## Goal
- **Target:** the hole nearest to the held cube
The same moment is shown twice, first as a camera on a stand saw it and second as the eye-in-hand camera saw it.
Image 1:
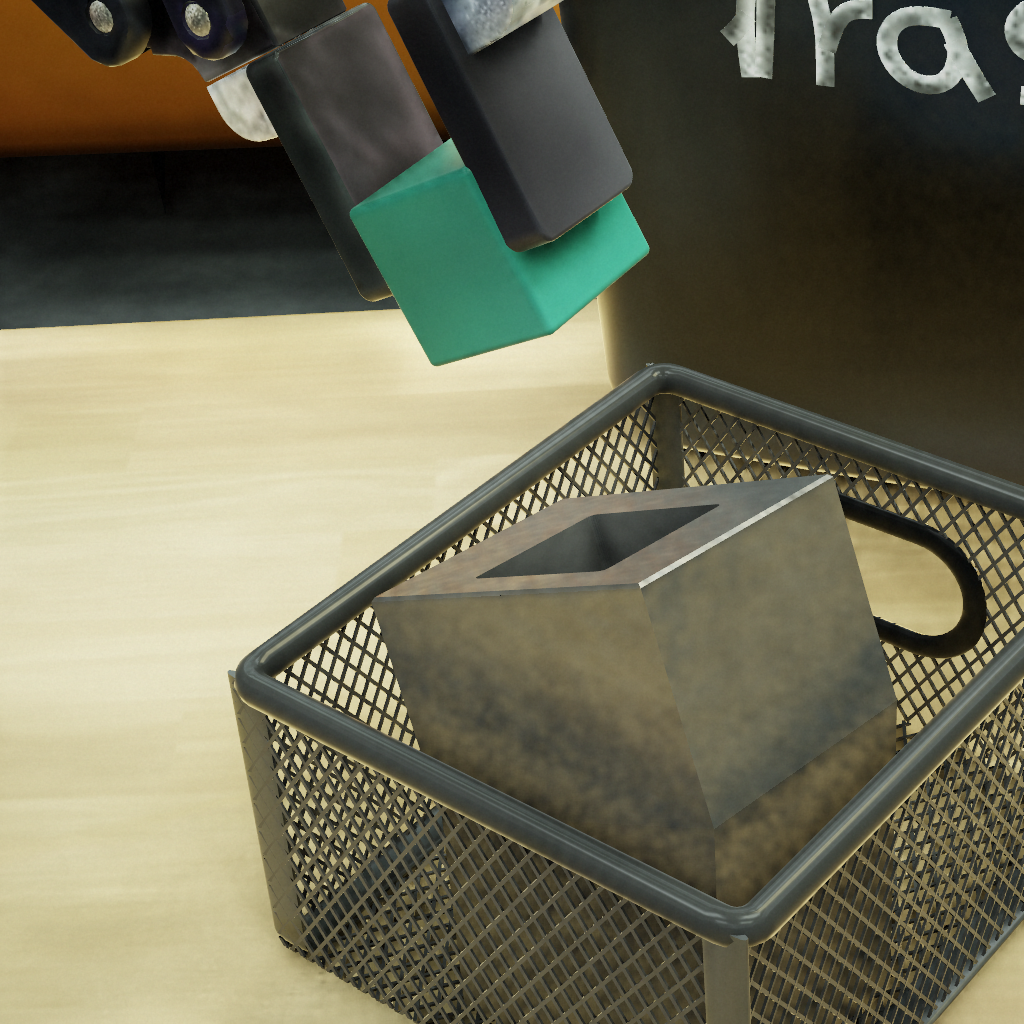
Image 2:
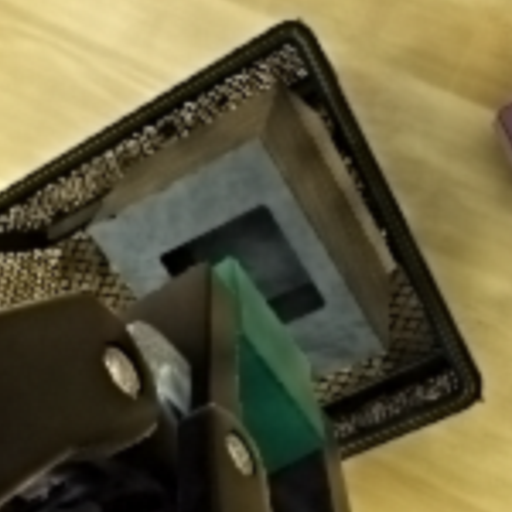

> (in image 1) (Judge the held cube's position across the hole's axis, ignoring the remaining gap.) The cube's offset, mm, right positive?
2 mm
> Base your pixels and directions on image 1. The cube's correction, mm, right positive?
-2 mm
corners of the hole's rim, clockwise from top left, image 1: (472, 578), (592, 514), (723, 503), (603, 571)
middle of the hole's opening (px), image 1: (597, 541)
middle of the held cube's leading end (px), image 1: (542, 310)
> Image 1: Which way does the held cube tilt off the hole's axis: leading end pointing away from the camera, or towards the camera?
away
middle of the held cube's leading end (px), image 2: (210, 344)
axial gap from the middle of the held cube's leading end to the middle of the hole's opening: 36 mm
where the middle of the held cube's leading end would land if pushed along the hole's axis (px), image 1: (615, 547)
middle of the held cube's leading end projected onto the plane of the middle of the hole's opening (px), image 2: (240, 249)
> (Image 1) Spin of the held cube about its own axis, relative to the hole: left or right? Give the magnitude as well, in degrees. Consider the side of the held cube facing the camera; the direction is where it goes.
1 degree right
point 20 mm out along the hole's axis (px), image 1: (557, 412)
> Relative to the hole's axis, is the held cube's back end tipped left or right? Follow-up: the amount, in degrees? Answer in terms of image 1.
11 degrees left
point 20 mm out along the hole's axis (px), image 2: (228, 331)
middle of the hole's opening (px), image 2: (242, 281)
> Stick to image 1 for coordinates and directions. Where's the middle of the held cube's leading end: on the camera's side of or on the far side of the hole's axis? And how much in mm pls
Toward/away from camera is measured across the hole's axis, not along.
7 mm to the camera's side
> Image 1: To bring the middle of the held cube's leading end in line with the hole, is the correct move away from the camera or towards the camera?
away
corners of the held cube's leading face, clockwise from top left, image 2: (109, 327), (232, 253), (309, 359), (192, 424)
